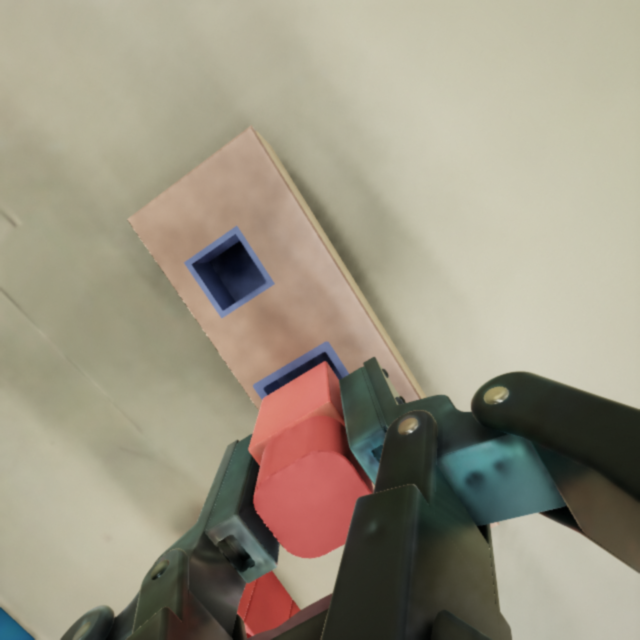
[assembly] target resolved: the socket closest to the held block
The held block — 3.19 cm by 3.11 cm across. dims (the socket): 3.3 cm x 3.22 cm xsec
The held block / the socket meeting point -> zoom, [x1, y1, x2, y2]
[200, 330, 420, 550]
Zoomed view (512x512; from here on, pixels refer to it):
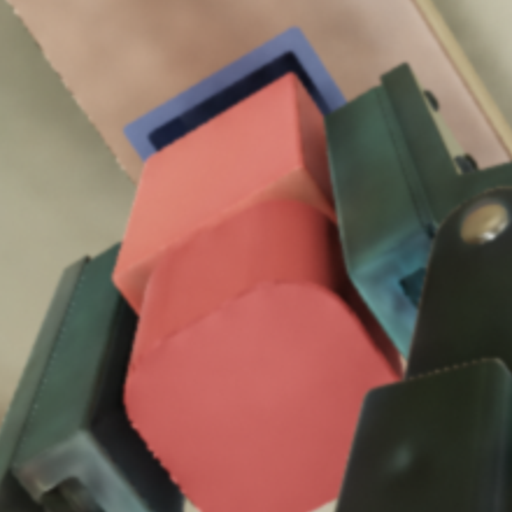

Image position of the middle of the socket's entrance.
(265, 166)

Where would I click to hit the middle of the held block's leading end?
(266, 186)

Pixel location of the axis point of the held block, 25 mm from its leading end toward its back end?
(267, 259)

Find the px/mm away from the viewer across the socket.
5.0

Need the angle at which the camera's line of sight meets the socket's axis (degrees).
25

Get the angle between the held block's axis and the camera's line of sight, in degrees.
26

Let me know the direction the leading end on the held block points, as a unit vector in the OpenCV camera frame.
[-0.02, -0.22, 0.98]

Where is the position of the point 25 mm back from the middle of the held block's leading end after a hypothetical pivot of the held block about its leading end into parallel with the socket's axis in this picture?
(247, 256)

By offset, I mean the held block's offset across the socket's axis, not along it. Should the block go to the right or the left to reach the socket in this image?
The left

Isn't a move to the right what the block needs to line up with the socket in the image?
No

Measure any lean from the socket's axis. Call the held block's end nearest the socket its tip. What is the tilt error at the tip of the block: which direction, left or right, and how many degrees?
Left, 7°

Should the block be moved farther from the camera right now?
No

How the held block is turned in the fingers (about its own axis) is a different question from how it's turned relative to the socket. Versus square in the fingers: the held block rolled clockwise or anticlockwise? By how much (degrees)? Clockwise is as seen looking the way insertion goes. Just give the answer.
1 deg clockwise

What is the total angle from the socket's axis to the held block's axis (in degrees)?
7
